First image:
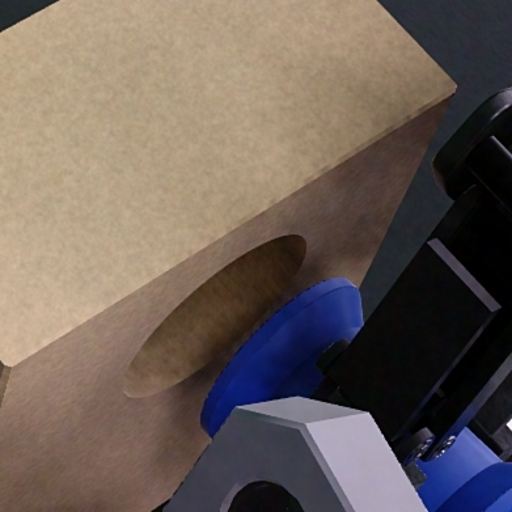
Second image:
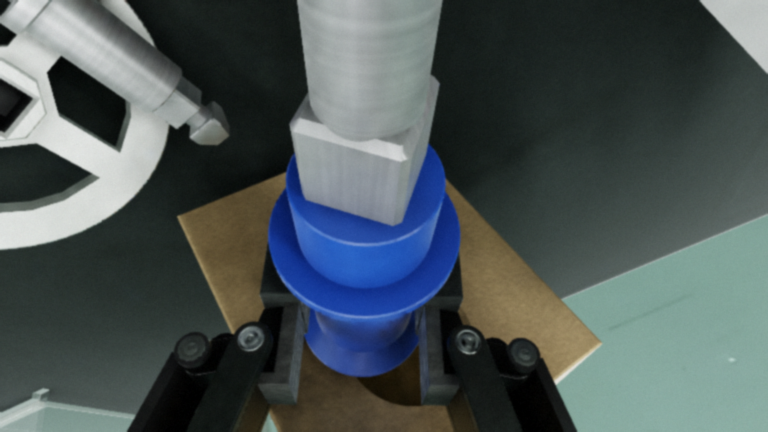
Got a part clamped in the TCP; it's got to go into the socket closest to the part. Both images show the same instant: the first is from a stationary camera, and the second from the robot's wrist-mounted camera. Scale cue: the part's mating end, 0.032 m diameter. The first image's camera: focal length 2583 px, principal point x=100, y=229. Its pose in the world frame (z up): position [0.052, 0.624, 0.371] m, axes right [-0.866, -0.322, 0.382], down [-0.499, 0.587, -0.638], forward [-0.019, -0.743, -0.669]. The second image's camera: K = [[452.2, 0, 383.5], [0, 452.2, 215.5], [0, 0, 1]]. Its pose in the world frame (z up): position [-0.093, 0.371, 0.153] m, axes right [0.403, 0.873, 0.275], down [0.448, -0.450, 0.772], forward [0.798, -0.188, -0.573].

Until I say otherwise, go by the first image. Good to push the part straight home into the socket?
No. Swing the part's back end 5 deg to the left and 2 deg away from the viewer, pivoting on its leading end. Move the part 3.0 mm to the left and 12.8 mm toward the viewer. Then slide it straight in.
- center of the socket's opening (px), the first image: x=215, y=317
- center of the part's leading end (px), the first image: x=275, y=355
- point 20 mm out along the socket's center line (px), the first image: x=301, y=416
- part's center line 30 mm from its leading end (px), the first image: x=414, y=489
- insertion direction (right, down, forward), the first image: [-0.62, -0.71, 0.33]
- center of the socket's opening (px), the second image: x=409, y=337
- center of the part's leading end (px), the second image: x=363, y=314
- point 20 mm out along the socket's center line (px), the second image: x=417, y=304
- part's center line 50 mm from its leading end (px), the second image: x=365, y=210
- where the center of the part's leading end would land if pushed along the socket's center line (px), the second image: x=363, y=325
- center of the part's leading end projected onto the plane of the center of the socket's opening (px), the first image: x=245, y=321
